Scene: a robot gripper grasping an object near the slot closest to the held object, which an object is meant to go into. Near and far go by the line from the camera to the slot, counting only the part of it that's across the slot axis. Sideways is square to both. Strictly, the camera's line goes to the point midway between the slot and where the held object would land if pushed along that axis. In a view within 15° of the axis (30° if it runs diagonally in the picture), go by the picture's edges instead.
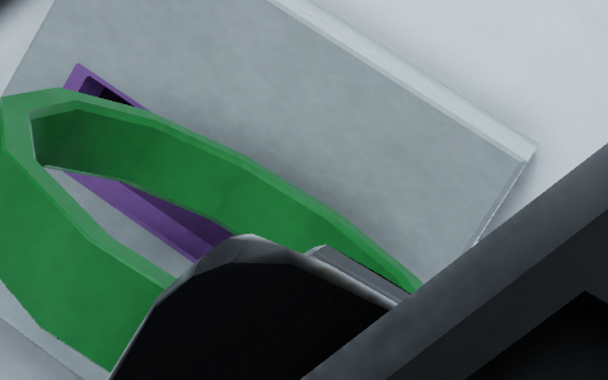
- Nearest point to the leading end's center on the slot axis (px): (178, 206)
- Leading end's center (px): (275, 213)
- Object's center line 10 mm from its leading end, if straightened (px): (258, 221)
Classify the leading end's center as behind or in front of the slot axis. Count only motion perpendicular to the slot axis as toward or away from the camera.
In front
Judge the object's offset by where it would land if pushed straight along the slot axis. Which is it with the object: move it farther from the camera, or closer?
Move it farther from the camera, 16.3 mm.
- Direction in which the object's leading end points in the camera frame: [0.15, -0.06, 0.99]
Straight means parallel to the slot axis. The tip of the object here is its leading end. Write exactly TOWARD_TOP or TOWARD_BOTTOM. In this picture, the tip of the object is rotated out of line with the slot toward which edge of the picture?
TOWARD_TOP
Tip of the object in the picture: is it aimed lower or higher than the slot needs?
higher
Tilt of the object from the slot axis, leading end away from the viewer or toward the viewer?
Away
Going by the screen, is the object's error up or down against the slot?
The error is down on the screen.
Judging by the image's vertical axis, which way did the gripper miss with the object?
Down
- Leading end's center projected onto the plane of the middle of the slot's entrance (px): (287, 207)
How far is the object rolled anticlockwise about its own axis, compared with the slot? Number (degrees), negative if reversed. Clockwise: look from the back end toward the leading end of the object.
1
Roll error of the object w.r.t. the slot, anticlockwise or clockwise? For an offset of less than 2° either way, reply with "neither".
neither
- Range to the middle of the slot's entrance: 21.1 cm
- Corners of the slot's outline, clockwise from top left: (87, 74), (352, 254), (302, 333), (43, 152)
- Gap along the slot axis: 0.0072 m
